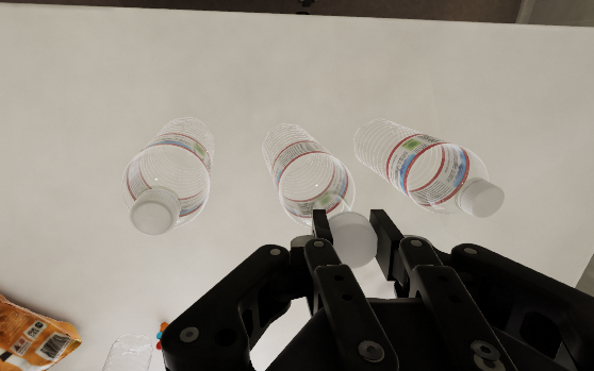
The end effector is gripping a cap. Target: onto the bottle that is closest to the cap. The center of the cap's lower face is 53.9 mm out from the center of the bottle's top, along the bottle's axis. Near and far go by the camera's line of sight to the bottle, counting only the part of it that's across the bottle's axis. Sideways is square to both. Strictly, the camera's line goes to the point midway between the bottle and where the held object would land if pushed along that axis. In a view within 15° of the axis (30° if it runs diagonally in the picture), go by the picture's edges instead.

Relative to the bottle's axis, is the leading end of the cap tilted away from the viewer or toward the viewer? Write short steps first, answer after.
If it were straight, the cap would be seen about 39° from end-on
It's seen about 29° from end-on
Its rear end leans 39 - 29 = 10° toward the viewer, so its leading end points away from the viewer
Final answer: Away
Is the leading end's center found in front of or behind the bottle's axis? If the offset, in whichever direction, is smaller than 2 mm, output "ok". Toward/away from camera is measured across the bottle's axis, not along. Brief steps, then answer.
Leading end at (346, 234), bottle at (329, 209)
Gap along the axis ≈ 53.9 mm
Pushed straight on, it lands at (319, 195)
Its miss has a component of 17.4 px toward the viewer
Scale that way ≈ 1.16 px/mm
Offset = 17.4 / 1.16 = 15.0 mm
Final answer: In front
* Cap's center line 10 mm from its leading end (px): (350, 242)
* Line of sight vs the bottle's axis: 33 deg
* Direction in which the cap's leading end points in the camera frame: [0.04, -0.33, 0.94]
